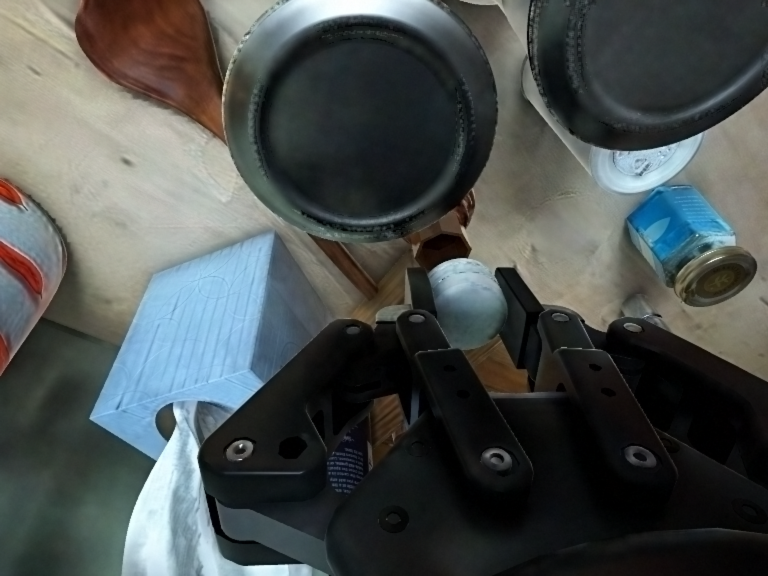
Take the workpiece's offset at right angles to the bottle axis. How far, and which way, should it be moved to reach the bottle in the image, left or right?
1.9 mm left

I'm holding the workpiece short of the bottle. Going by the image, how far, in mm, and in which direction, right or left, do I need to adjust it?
1.9 mm, left

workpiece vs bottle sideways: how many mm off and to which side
1.9 mm, right

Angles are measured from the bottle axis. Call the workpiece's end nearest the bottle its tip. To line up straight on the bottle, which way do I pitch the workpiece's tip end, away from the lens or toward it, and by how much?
Toward the lens, 14°
